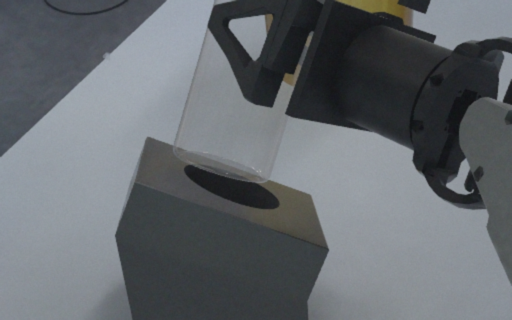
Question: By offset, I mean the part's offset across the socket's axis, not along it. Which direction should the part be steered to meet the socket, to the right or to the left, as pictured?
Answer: It should be steered to the right.

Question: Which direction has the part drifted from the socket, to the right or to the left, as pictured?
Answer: It has drifted to the left.

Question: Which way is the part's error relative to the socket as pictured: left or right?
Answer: Left

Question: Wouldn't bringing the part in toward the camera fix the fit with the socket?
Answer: No

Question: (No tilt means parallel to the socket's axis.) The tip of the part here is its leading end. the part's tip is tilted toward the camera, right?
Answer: yes

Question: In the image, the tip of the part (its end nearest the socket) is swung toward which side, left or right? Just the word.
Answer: right

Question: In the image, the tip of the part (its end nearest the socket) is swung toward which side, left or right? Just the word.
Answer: right

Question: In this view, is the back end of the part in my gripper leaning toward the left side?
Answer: Yes
